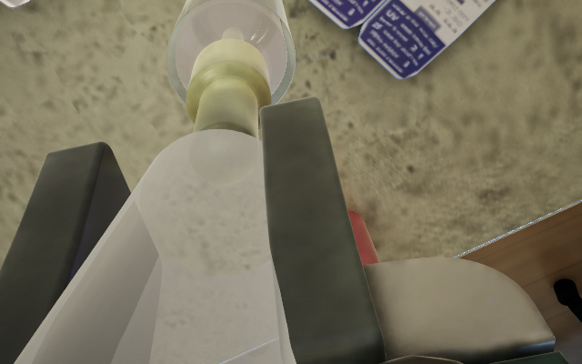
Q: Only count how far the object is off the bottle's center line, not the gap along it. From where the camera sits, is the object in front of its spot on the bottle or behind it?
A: in front

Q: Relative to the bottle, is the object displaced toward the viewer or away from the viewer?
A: Toward the viewer

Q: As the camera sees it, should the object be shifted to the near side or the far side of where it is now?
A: the far side

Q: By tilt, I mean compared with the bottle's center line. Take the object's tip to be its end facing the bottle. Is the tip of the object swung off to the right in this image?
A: Yes.

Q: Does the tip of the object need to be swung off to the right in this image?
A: No.

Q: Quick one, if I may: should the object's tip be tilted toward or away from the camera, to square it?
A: Toward

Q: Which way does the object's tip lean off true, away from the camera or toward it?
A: Away

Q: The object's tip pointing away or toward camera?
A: away
